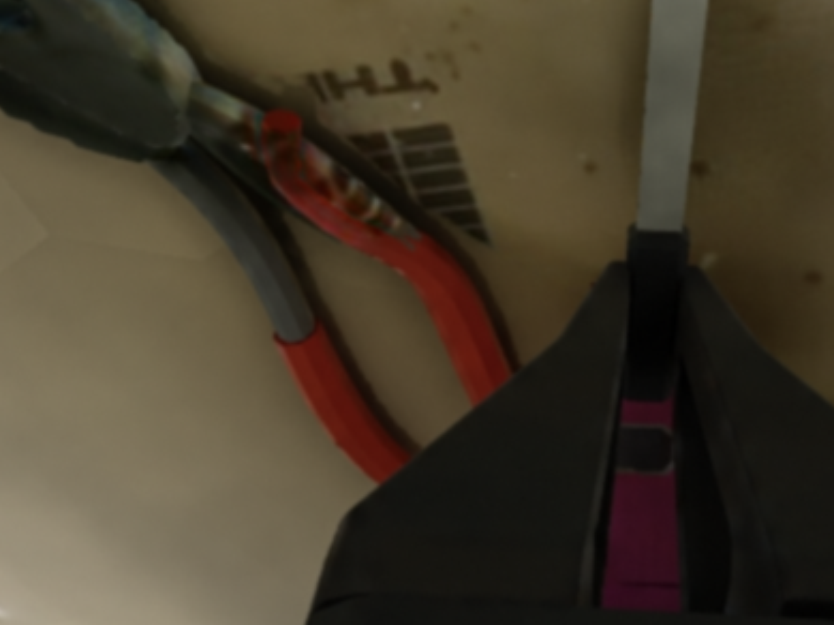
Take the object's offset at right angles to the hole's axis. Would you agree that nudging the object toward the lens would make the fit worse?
Yes

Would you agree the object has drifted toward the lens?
Yes
